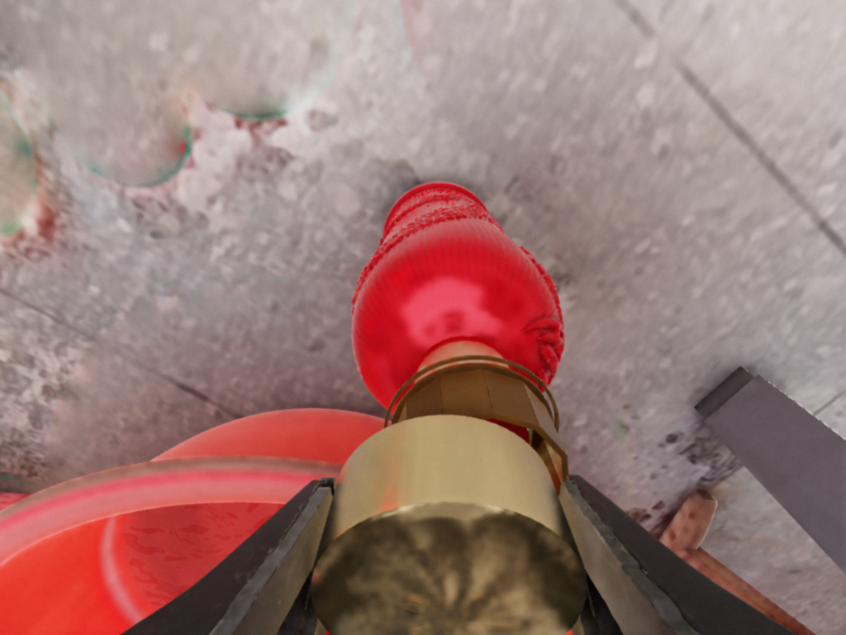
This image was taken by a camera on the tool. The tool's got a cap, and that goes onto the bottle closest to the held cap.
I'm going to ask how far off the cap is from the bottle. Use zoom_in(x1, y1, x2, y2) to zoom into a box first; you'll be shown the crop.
zoom_in(160, 135, 660, 635)
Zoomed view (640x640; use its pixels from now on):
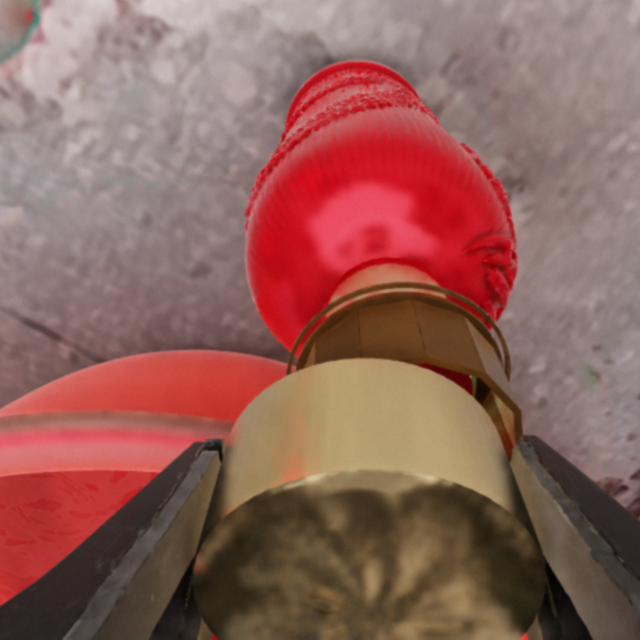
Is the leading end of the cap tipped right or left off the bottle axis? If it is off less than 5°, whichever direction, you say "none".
none
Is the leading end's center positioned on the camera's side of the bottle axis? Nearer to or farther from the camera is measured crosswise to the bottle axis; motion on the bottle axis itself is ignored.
Yes
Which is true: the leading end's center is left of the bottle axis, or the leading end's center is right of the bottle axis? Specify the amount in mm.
9 mm left
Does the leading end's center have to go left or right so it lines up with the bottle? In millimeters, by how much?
9 mm right
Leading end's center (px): (363, 467)
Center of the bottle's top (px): (411, 450)
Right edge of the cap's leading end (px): (502, 456)
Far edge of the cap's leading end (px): (376, 558)
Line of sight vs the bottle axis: 47°
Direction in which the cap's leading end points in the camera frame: [0.01, -0.42, 0.91]
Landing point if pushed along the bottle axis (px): (361, 444)
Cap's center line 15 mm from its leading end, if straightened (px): (368, 548)
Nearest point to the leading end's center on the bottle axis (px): (415, 473)
